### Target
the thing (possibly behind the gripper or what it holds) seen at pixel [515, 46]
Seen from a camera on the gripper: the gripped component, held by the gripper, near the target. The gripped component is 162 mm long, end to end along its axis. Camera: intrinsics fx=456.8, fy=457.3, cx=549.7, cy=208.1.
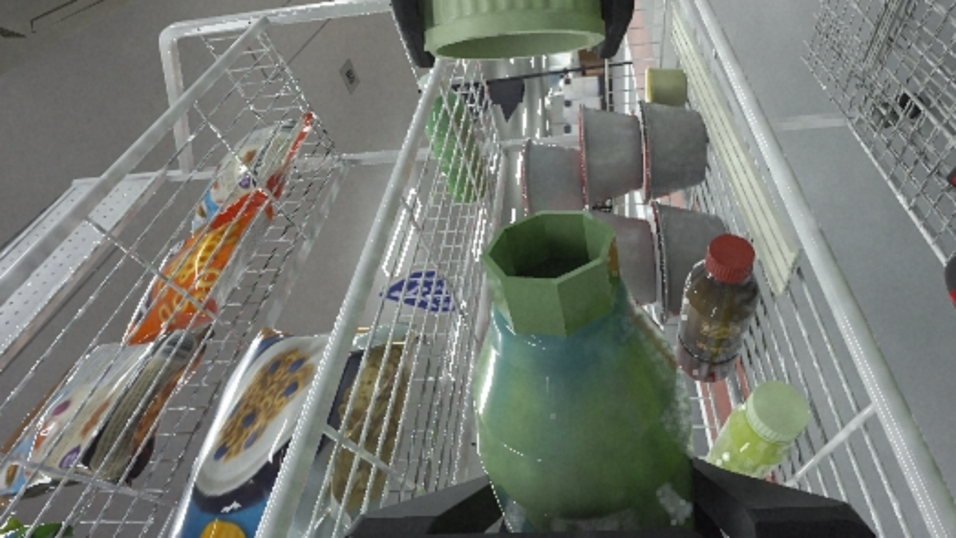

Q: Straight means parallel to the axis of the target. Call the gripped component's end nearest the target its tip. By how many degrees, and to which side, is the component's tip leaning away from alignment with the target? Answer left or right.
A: 5 degrees, left
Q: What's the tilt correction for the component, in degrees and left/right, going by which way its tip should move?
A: 5° right
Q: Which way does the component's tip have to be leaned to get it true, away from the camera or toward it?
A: Away
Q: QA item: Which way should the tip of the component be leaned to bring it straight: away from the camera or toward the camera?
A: The tip should be leaned 17° away from the camera.
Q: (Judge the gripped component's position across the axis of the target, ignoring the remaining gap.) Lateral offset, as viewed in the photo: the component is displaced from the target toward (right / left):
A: Right
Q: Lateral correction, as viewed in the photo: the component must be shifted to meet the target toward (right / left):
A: Left
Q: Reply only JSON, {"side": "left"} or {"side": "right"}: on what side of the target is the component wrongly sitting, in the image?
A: {"side": "right"}
